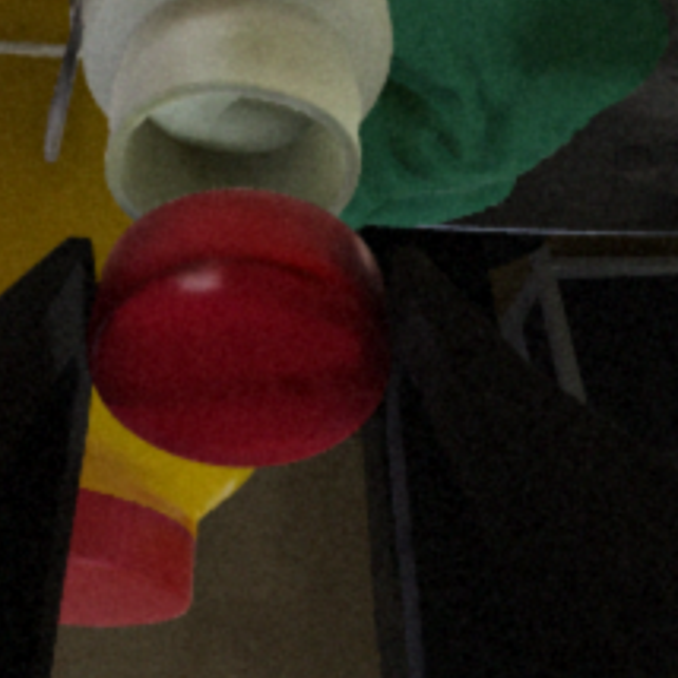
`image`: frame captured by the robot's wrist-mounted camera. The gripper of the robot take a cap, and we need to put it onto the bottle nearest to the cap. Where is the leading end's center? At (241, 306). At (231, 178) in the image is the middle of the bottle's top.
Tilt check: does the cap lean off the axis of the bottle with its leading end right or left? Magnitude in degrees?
right, 1°

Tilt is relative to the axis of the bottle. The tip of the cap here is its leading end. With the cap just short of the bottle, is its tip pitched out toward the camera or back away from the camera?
Back away from the camera

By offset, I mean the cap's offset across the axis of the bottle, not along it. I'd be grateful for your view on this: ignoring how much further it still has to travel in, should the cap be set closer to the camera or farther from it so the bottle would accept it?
closer

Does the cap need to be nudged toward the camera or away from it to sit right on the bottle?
Toward it

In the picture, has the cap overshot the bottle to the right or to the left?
It has overshot to the right.

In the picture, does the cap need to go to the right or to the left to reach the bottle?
It needs to go to the left.

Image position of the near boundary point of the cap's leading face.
(245, 186)

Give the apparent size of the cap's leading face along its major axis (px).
285 px

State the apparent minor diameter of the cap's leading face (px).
215 px

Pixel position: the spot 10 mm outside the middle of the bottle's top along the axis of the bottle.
(229, 240)

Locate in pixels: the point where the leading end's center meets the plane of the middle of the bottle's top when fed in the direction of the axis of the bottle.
(242, 251)
